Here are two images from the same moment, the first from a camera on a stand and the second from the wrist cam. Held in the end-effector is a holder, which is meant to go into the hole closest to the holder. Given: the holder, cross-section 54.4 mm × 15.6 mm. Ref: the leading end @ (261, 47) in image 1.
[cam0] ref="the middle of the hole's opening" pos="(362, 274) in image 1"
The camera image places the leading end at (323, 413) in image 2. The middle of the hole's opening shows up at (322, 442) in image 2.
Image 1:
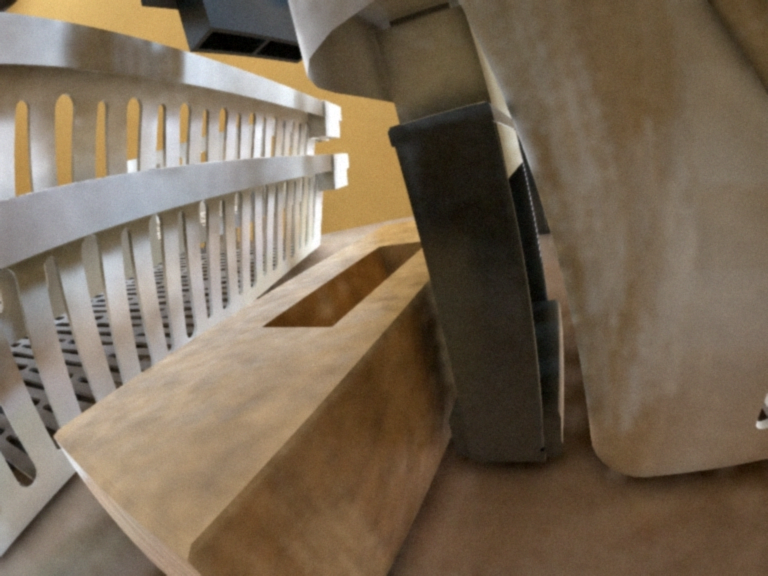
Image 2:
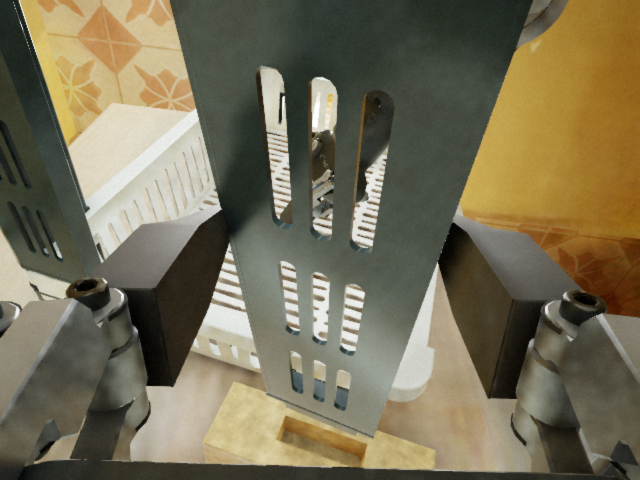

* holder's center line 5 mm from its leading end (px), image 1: (255, 33)
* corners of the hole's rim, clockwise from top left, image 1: (261, 327), (379, 246), (430, 240), (332, 326)
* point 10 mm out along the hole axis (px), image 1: (352, 234)
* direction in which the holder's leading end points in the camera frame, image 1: [0.37, 0.91, 0.18]
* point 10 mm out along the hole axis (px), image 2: (323, 434)
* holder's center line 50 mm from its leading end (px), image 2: (325, 375)
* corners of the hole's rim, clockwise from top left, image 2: (285, 415), (367, 444), (361, 470), (275, 439)
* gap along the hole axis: 63 mm
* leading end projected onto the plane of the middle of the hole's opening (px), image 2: (313, 463)
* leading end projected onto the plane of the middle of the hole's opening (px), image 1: (318, 277)

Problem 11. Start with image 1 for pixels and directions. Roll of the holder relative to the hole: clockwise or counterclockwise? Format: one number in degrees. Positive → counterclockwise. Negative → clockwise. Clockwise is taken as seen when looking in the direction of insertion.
-4.1

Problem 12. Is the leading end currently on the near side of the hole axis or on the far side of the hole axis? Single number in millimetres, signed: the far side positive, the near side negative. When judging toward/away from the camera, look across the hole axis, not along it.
9

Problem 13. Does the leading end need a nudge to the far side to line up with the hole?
no

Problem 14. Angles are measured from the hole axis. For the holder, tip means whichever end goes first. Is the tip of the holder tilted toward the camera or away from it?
toward

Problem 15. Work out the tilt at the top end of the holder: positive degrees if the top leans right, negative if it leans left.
-7.7°

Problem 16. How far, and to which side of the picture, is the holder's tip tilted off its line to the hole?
7.7° to the right
